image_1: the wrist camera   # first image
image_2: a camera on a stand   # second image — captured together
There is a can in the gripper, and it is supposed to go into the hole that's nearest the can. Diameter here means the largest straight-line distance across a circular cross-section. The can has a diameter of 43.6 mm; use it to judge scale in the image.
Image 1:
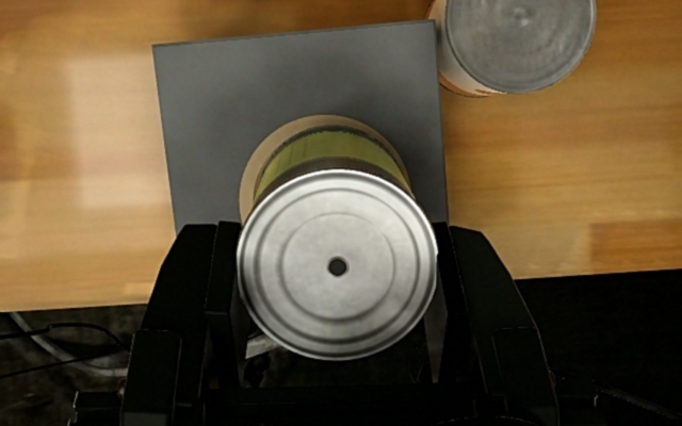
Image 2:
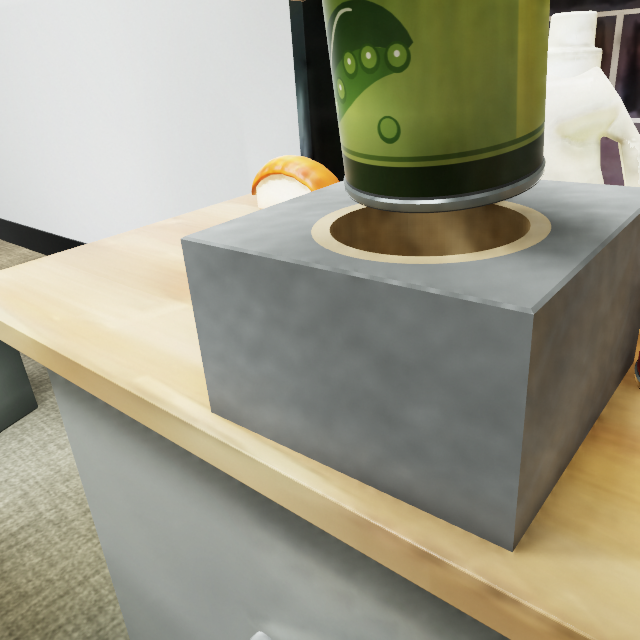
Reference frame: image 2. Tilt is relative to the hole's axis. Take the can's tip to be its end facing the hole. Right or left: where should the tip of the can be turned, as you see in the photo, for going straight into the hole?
left
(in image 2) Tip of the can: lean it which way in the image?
Left
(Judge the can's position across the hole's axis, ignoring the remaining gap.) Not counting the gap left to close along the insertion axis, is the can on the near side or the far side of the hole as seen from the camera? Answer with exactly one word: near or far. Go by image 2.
far
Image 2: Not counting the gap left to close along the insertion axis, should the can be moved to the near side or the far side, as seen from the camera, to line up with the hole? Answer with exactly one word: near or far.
near
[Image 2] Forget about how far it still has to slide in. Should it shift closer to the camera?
Yes
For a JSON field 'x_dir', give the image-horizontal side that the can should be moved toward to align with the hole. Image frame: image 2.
left
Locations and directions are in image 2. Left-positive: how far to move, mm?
3 mm
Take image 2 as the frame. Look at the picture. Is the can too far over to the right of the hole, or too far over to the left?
right
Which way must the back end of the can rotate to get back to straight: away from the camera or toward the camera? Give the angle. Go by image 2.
Away from the camera, 7°
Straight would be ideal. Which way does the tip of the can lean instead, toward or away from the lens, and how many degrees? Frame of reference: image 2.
Away from the lens, 7°
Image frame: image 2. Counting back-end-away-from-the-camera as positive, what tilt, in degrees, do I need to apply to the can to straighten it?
7 degrees
